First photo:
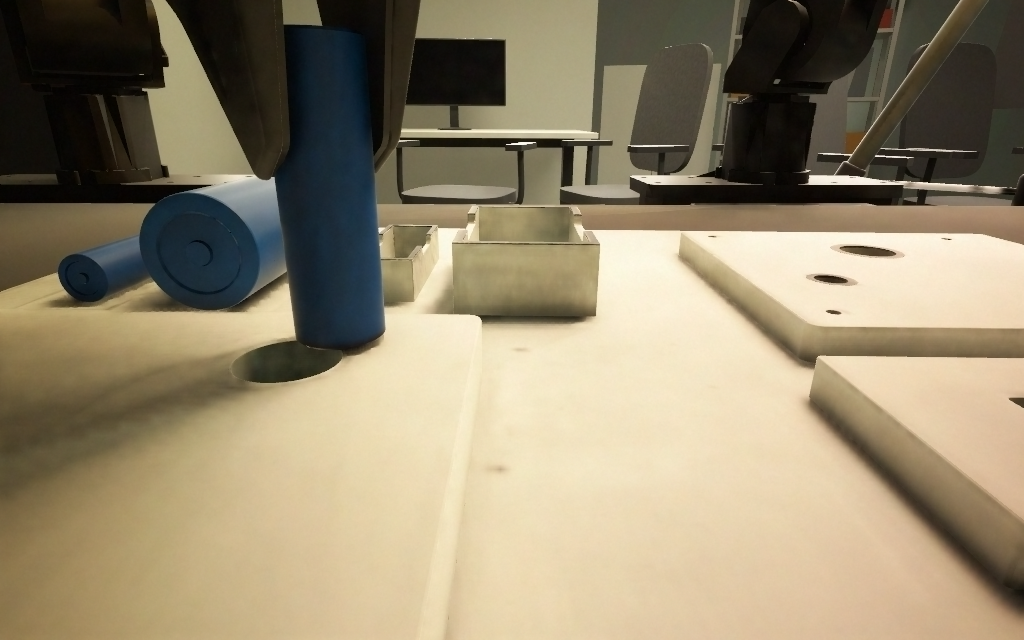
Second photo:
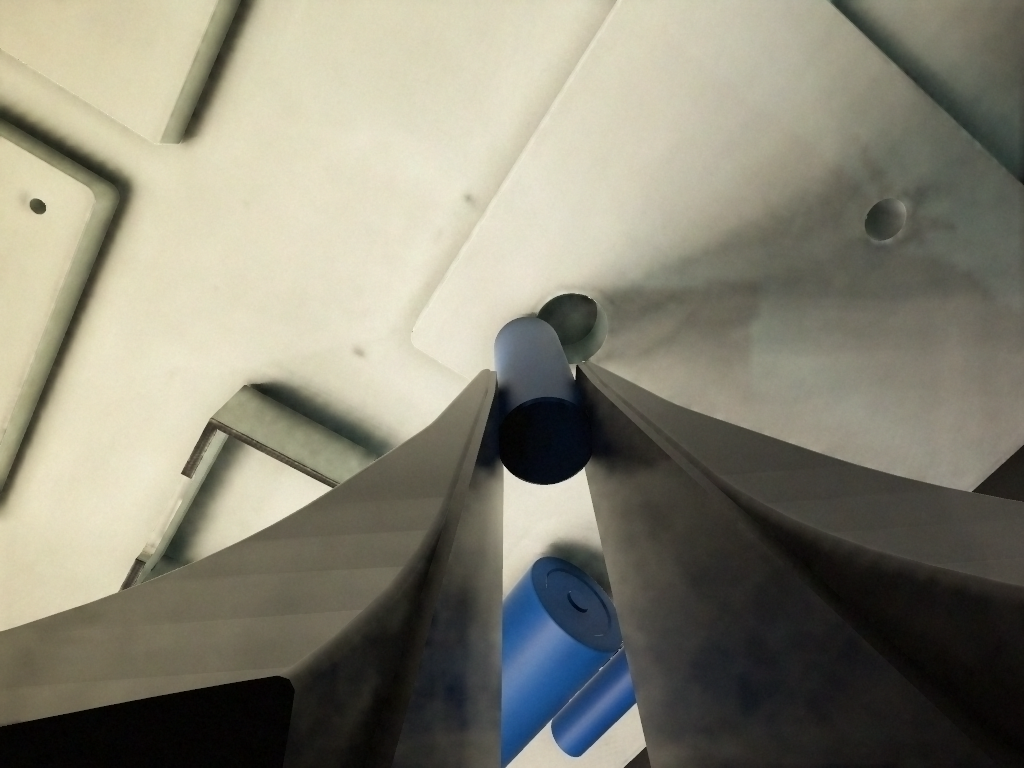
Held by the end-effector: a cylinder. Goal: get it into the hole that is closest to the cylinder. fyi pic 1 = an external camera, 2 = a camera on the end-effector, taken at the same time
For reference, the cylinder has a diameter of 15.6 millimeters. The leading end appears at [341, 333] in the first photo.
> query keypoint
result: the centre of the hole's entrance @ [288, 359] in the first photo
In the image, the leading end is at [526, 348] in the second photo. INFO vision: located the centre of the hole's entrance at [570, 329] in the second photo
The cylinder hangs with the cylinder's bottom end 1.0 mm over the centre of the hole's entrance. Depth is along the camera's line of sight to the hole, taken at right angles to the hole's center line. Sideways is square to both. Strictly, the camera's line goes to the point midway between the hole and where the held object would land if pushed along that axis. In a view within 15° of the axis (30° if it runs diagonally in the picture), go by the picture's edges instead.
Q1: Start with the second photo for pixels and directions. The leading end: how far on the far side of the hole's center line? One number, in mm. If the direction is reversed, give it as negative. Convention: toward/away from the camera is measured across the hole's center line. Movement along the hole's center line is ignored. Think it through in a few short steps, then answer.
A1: The second photo: leading end at [526, 348], hole at [570, 329]
The first photo: leading end at [341, 333], hole at [288, 359]
Let g be the gap along the axis, d the offset away from the second photo's camera, and s the offset to the right in the second photo
s ≈ -11.1 mm
In the second photo it looks -0.1 mm out along the axis: 0.32 g + 0.94 d + 0.12 s = -0.1
In the first photo it looks 3.2 mm out along the axis: 0.93 g + 0.34 d - 0.17 s = 3.2
Solving: g = 1.1 mm, d = 0.9 mm
So: 0.9

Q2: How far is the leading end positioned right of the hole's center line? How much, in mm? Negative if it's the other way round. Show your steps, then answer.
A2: Leading end at [526, 348], hole at [570, 329]
Gap along the axis ≈ 1.0 mm
Pushed straight in, it lands at [526, 346]
Its miss has a component of 47.0 px left
Scale that way ≈ 4.24 px/mm
Offset = 47.0 / 4.24 = 11.1 mm
So: -11.1

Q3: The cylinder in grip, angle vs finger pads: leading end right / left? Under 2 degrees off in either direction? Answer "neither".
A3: neither

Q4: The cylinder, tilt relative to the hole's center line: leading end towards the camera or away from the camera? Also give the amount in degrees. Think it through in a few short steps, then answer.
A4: If it were straight, the cylinder would be seen about 19° from end-on
It's seen about 18° from end-on
Its back end leans 19 - 18 = 1° towards the camera, so its leading end points away from the camera
So: Away, 1 degree
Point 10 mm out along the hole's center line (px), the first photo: [280, 301]
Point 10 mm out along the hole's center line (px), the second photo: [576, 343]
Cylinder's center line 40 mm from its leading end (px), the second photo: [541, 419]
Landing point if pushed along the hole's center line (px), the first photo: [342, 339]
